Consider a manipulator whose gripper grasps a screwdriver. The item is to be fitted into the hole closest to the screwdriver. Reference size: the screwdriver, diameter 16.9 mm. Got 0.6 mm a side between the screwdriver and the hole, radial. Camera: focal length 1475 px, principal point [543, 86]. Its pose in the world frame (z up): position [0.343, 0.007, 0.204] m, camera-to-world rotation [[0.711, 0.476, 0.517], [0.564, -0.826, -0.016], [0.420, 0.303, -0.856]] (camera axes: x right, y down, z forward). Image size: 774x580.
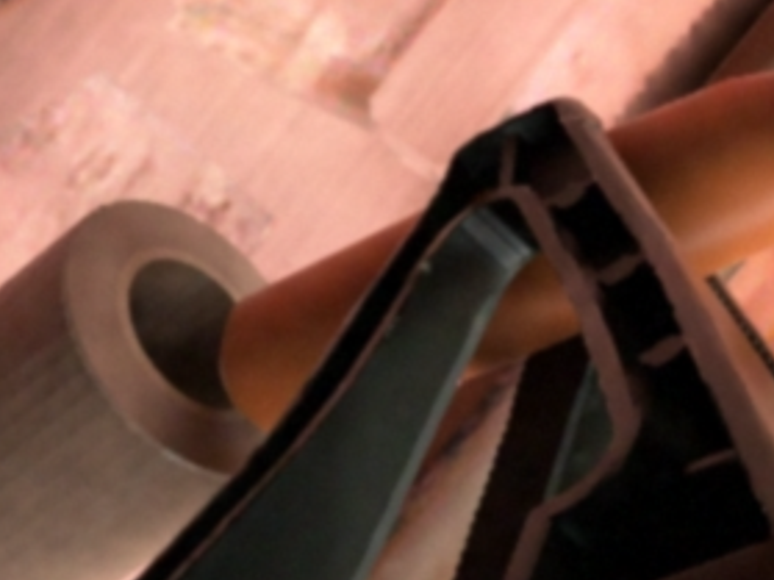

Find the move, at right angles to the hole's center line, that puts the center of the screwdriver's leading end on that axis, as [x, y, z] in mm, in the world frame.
[-5.2, 2.6, -4.3]
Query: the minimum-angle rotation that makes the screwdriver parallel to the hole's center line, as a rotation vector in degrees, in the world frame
[-9, -2, 5]
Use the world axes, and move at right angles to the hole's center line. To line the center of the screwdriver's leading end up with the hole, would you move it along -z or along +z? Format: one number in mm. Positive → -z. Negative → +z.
4.3
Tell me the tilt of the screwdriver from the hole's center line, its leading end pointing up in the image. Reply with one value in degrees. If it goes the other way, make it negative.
10
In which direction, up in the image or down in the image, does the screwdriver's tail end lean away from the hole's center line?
Down
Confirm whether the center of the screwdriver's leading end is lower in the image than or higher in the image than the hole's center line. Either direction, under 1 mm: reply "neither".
Lower
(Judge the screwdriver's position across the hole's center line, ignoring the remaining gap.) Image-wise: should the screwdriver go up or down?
Up
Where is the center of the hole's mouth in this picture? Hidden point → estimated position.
[197, 332]
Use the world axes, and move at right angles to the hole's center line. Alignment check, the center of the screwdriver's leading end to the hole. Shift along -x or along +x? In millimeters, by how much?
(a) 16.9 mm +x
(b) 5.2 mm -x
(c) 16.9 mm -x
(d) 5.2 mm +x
b
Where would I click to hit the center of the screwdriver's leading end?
[249, 378]
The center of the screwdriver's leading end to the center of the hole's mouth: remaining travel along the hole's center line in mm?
2.5 mm
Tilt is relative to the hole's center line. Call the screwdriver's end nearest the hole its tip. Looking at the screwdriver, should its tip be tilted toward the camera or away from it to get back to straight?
toward
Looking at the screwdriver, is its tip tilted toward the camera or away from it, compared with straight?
away
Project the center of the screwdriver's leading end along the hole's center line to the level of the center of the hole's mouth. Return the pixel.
[233, 390]
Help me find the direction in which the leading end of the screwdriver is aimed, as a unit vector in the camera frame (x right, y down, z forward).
[-0.82, 0.40, 0.40]
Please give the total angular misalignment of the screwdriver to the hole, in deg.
11
